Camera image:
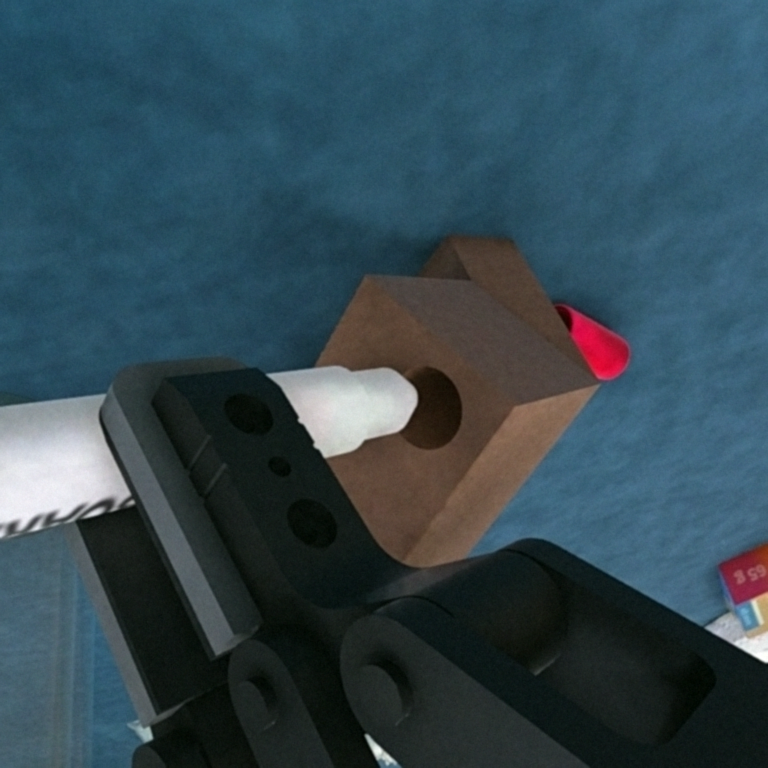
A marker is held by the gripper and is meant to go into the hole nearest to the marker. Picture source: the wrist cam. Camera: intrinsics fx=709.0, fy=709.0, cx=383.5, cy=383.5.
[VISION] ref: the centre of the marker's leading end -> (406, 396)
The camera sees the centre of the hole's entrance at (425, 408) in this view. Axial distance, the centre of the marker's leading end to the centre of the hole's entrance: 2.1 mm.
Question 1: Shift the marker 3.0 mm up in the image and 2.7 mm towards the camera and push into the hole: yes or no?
No. That move goes the wrong way. Tilt the marker's tail end 8° towards the camera, pivoting on its leading end. Shift the marker 3.0 mm down in the image and 2.7 mm towards the camera. Then slide it straight in.
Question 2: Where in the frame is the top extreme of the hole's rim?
(416, 366)
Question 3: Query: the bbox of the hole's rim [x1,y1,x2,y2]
[391, 366, 462, 449]
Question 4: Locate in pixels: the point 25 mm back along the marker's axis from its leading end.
(314, 414)
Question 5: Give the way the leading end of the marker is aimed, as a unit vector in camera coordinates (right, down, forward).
[0.67, -0.11, 0.73]
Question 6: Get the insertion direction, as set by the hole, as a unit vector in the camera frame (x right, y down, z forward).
[0.57, -0.09, 0.81]
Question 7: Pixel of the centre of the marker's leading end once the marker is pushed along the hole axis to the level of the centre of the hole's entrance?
(411, 395)
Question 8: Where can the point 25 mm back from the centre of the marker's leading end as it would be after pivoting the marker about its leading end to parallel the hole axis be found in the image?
(327, 411)
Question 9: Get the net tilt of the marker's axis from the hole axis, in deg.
8
